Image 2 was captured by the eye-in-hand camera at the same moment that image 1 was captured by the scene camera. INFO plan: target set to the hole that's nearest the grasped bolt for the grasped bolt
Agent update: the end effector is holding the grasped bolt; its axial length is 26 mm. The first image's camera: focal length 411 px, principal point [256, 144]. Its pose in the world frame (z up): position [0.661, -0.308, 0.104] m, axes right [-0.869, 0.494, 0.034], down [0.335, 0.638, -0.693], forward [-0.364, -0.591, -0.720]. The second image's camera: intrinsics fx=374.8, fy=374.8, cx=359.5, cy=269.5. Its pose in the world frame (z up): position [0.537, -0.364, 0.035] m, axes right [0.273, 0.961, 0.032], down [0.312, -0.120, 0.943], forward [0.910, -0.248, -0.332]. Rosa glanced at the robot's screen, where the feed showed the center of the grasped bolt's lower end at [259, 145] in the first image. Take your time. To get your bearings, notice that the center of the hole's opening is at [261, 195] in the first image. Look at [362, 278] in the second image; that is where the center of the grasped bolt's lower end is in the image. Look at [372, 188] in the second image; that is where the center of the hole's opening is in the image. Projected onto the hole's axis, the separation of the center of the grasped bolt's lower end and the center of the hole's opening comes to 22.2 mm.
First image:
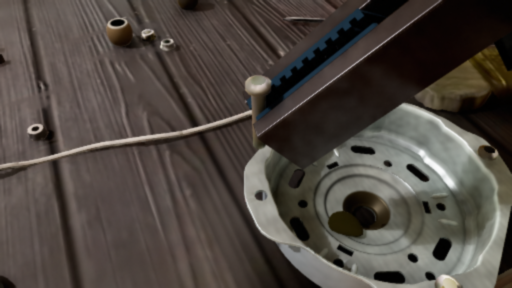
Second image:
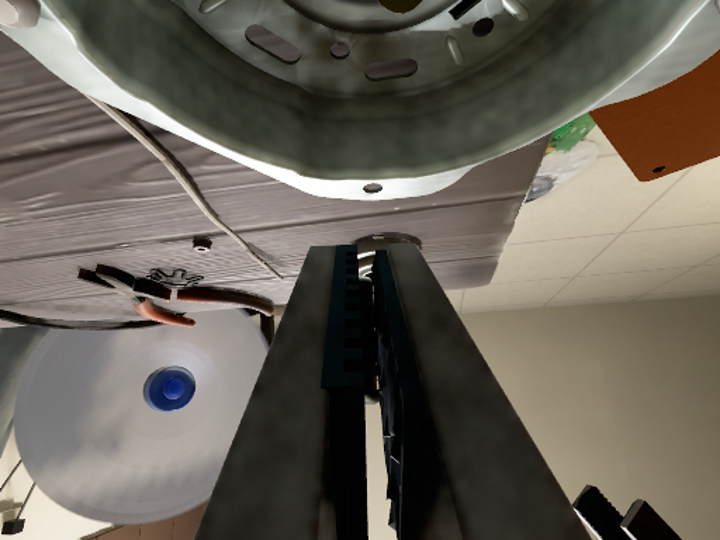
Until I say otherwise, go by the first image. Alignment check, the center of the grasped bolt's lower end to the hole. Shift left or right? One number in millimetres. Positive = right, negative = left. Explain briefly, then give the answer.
Leading end at [259, 145], hole at [261, 195]
Gap along the axis ≈ 22.2 mm
Pushed straight in, it lands at [257, 188]
Its miss has a component of 4.3 px left
Scale that way ≈ 2.82 px/mm
Offset = 4.3 / 2.82 = 1.5 mm
Answer: +1.5

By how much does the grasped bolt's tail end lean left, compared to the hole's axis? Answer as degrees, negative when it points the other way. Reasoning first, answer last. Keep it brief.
Leading end at [259, 145]
20 mm back along its center line: [258, 97]
If it were straight, that would be at [262, 96]
The difference has a component of 3.9 px left
At about 3.54 px/mm, that's 3.9 / 3.54 = 1.1 mm
Its tail end leans asin(1.1 / 20) = 3° that way, so its leading end points right
Answer: +3

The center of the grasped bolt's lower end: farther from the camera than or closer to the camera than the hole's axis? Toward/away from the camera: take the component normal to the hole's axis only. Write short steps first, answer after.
The first image: leading end at [259, 145], hole at [261, 195]
The second image: leading end at [362, 278], hole at [372, 188]
Let g be the gap along the axis, d the offset away from the first image's camera, and s the offset to the right in the first image
s ≈ -1.5 mm
In the first image it looks 15.5 mm out along the axis: 0.6 g + 0.8 d + 0.01 s = 15.5
In the second image it looks 19.1 mm out along the axis: 0.85 g - 0.18 d - 0.49 s = 19.1
Solving: g = 22.2 mm, d = 2.8 mm
Answer: farther

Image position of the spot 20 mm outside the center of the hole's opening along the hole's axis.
[263, 157]

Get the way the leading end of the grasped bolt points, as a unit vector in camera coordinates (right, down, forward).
[0.02, 0.68, 0.73]

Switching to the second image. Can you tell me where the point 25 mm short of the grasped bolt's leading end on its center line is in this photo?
[367, 398]

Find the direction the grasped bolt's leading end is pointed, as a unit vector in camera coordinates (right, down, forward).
[-0.03, -0.96, 0.28]

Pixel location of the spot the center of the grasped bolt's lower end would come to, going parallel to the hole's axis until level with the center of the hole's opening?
[359, 190]
